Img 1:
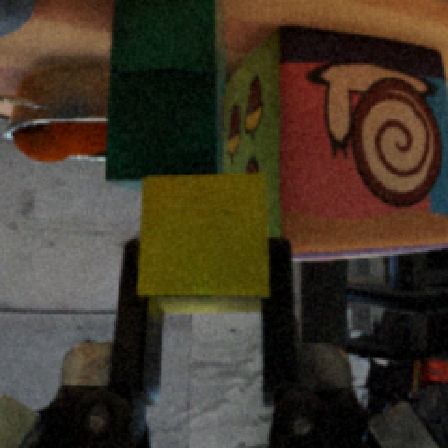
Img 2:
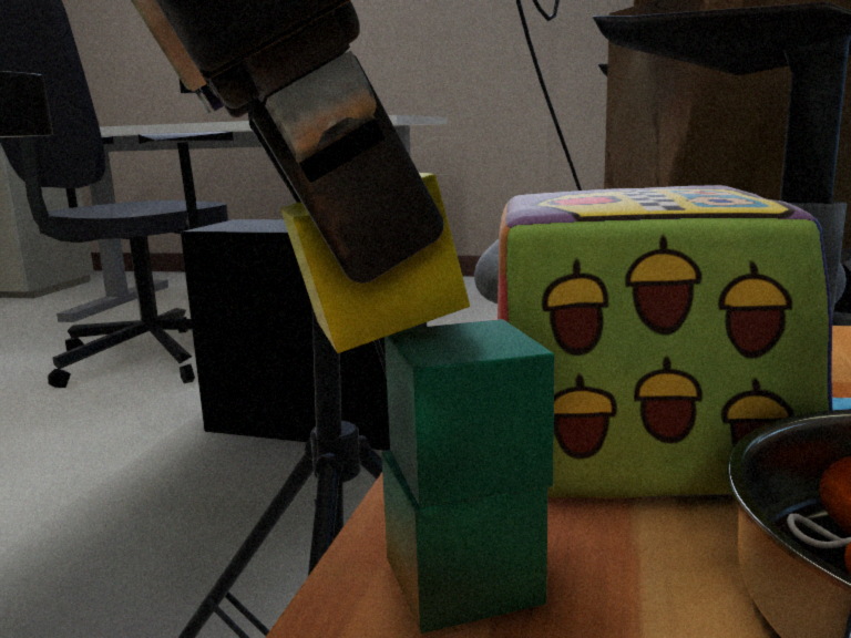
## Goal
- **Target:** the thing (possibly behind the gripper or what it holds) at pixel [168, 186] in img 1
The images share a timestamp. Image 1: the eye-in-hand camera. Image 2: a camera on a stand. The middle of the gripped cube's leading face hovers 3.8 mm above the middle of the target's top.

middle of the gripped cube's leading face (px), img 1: (209,195)
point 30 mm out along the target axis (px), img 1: (167,292)
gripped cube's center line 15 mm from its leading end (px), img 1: (209,251)
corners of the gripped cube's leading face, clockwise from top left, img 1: (142,176), (265,172), (267,210), (165,213)
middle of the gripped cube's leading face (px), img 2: (389,315)
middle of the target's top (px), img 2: (463,340)
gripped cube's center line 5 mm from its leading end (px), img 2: (383,294)
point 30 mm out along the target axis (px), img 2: (460,198)
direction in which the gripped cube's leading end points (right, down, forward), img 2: [0.26, 0.92, 0.29]
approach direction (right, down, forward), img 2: [0.03, 0.97, 0.25]
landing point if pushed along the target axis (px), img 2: (390,331)
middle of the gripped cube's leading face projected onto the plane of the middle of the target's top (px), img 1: (209,180)

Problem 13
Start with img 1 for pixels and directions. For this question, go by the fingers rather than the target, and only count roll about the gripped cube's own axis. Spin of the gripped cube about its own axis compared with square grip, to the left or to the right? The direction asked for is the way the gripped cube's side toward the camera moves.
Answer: left

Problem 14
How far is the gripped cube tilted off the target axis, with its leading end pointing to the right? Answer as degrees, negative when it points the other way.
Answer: +1

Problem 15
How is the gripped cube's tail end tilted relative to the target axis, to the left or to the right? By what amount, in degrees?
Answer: 1° left

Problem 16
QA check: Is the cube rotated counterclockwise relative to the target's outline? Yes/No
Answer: Yes

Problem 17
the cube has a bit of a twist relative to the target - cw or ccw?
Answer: ccw

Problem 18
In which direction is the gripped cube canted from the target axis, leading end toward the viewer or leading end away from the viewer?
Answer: away

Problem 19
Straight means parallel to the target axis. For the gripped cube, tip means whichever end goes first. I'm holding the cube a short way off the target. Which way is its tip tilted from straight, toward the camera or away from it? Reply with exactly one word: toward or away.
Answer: away

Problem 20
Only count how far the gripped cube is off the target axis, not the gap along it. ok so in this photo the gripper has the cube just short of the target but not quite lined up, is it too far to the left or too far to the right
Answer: too far to the right

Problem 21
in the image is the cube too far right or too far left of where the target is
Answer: too far right

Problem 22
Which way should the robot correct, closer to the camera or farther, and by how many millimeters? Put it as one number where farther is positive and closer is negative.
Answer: +14.8 mm

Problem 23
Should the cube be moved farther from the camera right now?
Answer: Yes
